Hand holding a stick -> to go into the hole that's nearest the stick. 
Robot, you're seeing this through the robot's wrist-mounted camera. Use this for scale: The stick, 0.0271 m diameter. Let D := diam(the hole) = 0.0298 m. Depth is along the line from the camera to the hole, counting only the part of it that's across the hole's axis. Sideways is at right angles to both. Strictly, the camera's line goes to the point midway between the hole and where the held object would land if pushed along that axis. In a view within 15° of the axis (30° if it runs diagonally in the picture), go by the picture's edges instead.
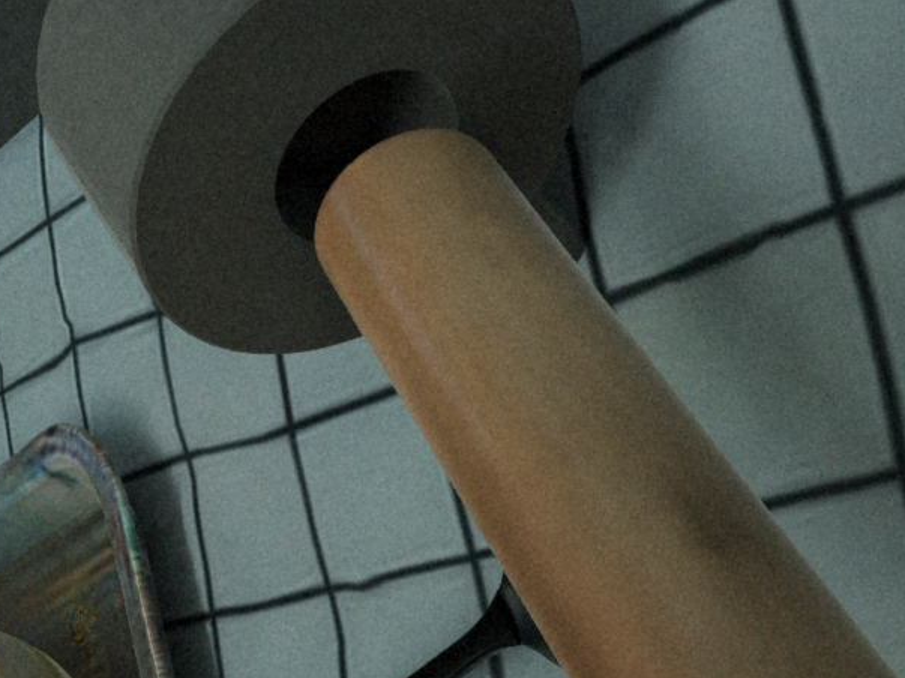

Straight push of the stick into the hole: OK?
Not yet. Tilt the stick's back end 4° to the right and 6° further from the camera, pivoting on its leading end. Move the stick 0.004 m further from the camera. Then push it straight in.

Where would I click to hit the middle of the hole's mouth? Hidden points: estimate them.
(368, 160)

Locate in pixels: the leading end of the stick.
(404, 209)

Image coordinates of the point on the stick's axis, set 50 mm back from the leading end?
(578, 463)

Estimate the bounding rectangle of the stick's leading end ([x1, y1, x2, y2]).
[311, 124, 495, 288]

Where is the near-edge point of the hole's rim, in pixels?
(320, 104)

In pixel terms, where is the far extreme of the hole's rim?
(411, 211)

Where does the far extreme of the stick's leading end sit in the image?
(449, 262)

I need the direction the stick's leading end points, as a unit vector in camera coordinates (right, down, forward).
[-0.36, -0.65, 0.67]

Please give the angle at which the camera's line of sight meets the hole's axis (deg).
48°

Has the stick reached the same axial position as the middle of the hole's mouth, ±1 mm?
no

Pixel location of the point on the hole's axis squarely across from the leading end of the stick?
(421, 222)

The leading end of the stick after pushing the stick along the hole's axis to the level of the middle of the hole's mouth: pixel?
(352, 147)

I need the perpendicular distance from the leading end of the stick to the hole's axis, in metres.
0.004 m
